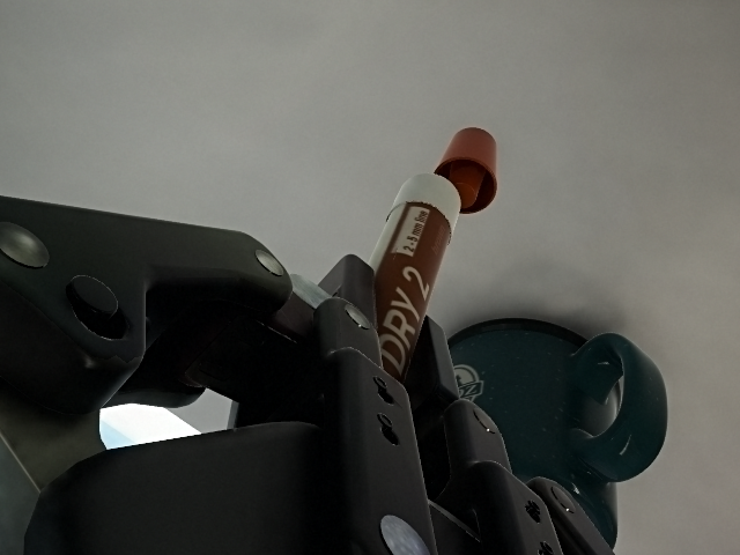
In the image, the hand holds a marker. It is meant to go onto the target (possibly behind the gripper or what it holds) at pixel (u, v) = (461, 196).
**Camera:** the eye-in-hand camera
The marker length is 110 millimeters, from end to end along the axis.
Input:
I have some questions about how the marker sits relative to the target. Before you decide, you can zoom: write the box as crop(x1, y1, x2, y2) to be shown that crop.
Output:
crop(340, 120, 500, 280)
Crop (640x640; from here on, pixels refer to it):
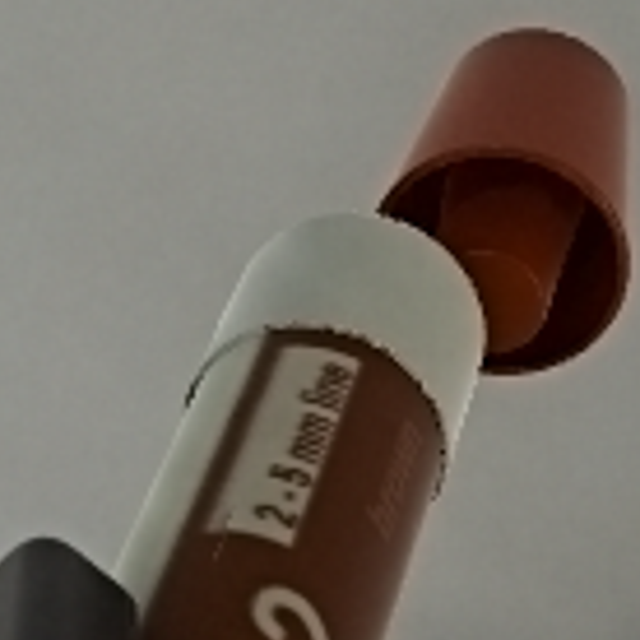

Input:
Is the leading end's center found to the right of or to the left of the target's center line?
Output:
left

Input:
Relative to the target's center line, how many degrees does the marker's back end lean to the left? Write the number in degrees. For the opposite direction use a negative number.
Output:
1.8

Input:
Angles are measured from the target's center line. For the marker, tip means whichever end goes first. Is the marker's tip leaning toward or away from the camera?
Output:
It's leaning away from the camera.
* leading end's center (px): (360, 320)
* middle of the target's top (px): (486, 304)
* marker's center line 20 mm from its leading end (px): (305, 468)
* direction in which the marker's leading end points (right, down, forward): [0.24, -0.56, 0.79]
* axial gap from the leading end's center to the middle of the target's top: 0.41 cm
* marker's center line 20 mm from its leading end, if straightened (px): (312, 482)
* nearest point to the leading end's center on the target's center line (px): (479, 335)
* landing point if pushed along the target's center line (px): (369, 290)
